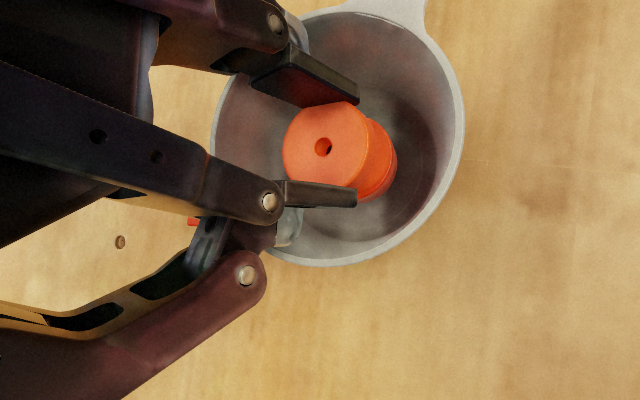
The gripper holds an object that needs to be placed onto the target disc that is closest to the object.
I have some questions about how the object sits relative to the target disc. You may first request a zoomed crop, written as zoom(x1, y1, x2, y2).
zoom(270, 60, 450, 240)
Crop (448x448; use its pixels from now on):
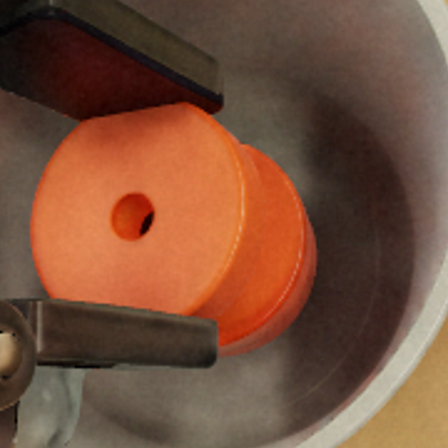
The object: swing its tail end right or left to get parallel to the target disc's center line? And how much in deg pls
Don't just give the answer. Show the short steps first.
Leading end at [157, 228]
10 mm back along its center line: [129, 214]
If it were straight, that would be at [138, 212]
The difference has a component of 9.8 px left
At about 6.25 px/mm, that's 9.8 / 6.25 = 1.6 mm
Its tail end leans asin(1.6 / 10) = 9° that way, so its leading end points right
Final answer: 9 degrees right
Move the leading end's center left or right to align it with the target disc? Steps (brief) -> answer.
Leading end at [157, 228], target disc at [195, 240]
Gap along the axis ≈ 9.2 mm
Pushed straight on, it lands at [173, 241]
Its miss has a component of 22.7 px left
Scale that way ≈ 5.58 px/mm
Offset = 22.7 / 5.58 = 4.1 mm
Final answer: Right
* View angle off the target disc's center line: 20 degrees
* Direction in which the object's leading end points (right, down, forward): [0.48, 0.08, 0.88]
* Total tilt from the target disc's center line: 9 degrees
